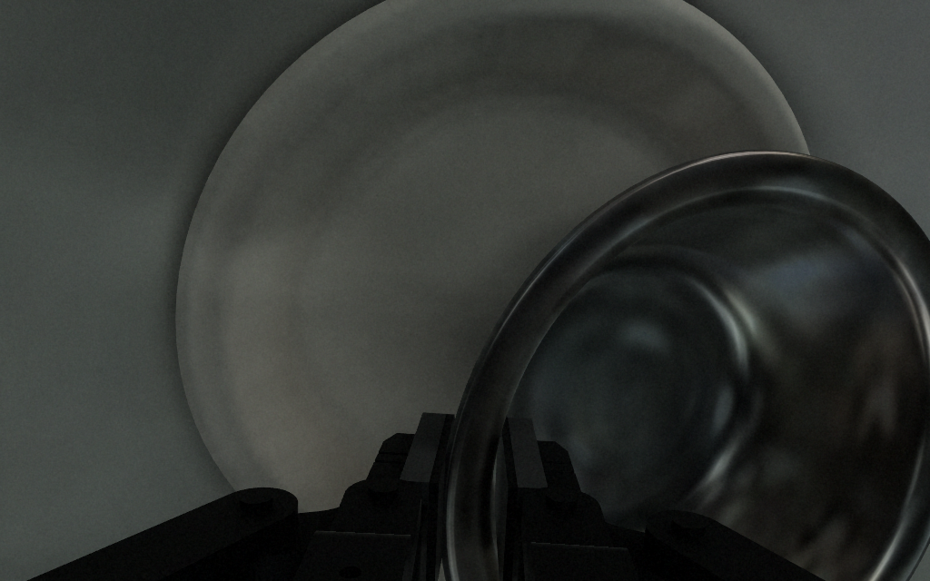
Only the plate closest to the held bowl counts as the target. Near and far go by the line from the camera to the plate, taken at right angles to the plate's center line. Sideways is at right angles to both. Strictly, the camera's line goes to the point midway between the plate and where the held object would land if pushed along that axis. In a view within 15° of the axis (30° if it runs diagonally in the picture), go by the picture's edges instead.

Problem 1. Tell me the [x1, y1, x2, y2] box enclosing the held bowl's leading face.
[493, 259, 737, 528]
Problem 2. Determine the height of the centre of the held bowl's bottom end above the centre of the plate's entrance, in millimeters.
8.7 mm
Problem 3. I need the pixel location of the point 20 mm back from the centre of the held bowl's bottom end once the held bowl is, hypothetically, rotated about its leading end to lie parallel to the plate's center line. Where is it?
[657, 435]
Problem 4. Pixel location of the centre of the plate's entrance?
[533, 326]
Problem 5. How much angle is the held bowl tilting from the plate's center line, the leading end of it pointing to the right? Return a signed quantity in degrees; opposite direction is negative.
-10
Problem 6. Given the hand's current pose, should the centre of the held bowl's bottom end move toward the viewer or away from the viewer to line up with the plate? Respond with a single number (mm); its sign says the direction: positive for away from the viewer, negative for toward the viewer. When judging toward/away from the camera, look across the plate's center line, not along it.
-31.1
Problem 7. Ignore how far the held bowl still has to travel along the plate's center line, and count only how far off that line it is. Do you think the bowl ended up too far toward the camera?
No
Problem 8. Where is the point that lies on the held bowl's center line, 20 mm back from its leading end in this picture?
[665, 424]
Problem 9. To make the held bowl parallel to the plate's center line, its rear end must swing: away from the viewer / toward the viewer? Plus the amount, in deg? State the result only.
away, 3°
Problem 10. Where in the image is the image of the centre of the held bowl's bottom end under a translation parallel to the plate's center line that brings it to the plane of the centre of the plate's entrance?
[609, 383]
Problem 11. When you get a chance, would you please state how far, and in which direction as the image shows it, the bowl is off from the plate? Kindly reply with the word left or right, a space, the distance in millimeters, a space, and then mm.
right 5.4 mm
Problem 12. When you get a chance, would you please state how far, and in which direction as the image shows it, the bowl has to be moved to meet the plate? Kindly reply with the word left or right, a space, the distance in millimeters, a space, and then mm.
left 5.4 mm
